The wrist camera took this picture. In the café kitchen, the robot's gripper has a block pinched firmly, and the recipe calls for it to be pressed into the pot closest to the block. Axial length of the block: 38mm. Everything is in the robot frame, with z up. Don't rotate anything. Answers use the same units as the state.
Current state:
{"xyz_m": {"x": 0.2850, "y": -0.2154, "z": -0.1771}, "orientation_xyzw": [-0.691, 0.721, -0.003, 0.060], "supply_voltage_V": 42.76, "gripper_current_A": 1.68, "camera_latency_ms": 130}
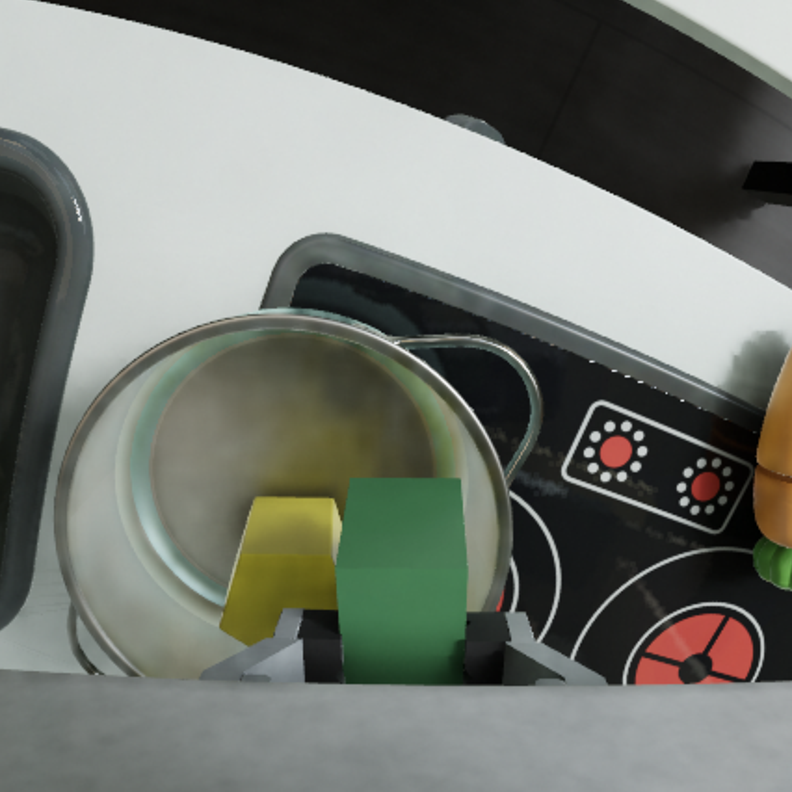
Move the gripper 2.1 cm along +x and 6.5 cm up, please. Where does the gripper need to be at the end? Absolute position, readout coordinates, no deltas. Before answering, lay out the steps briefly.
Now at {"x": 0.2850, "y": -0.2154, "z": -0.1771}
Move by {"x": 0.0210, "y": 0.0000, "z": 0.0650}
x: 0.2850 + 0.0210 = 0.3060
y: -0.2154 + 0.0000 = -0.2154
z: -0.1771 + 0.0650 = -0.1121
Answer: {"x": 0.3060, "y": -0.2154, "z": -0.1121}

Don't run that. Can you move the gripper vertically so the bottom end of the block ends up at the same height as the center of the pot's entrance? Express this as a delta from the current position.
{"x": 0.0000, "y": 0.0000, "z": -0.0049}
